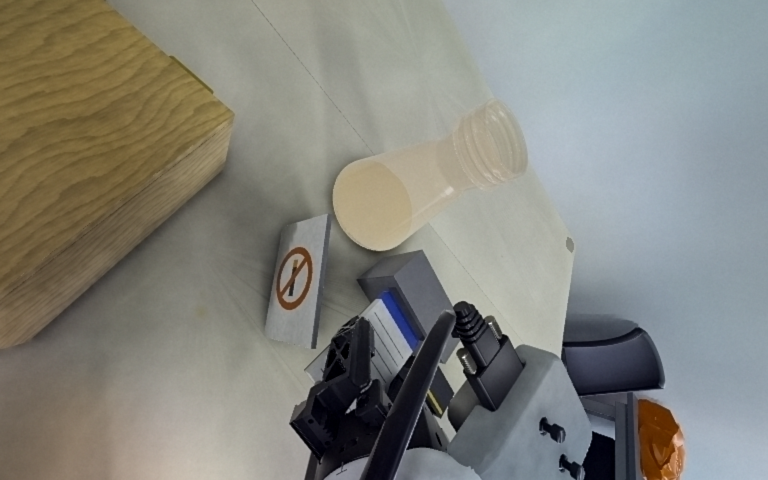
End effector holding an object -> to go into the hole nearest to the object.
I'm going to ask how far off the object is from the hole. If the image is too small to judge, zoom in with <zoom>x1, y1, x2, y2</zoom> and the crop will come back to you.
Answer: <zoom>340, 260, 440, 360</zoom>
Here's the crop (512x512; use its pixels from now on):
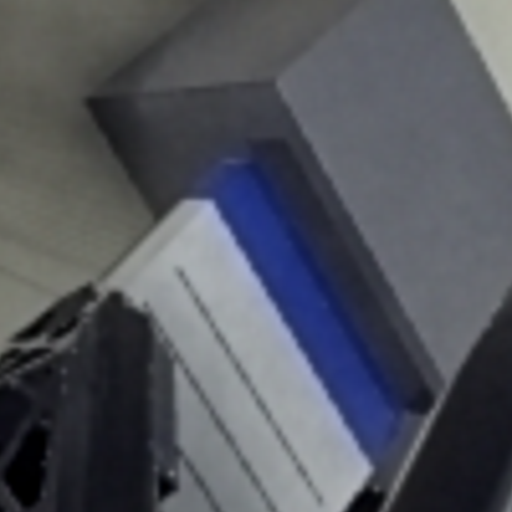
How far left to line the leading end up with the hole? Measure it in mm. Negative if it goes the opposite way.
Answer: -3.0
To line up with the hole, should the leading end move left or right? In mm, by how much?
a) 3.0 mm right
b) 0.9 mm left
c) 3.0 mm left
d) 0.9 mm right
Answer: a
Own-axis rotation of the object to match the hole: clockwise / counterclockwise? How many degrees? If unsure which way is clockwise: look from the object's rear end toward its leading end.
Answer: 1.5° counterclockwise
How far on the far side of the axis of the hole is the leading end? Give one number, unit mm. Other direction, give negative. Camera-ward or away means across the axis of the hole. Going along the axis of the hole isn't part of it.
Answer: 2.5
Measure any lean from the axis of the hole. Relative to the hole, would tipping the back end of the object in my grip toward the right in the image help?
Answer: No
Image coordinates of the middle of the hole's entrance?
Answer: (346, 280)
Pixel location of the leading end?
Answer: (320, 284)
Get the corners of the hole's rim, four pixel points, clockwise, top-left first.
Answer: (245, 140), (285, 139), (447, 420), (403, 411)
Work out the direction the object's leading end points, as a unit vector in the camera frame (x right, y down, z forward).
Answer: [0.62, -0.49, 0.61]
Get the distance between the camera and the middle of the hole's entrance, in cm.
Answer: 23.2 cm
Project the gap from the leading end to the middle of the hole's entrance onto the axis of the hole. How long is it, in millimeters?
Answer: 2.9 mm
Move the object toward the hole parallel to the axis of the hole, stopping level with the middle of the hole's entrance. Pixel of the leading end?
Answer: (329, 273)
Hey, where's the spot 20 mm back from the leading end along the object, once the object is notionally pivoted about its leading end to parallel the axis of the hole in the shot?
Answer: (248, 363)
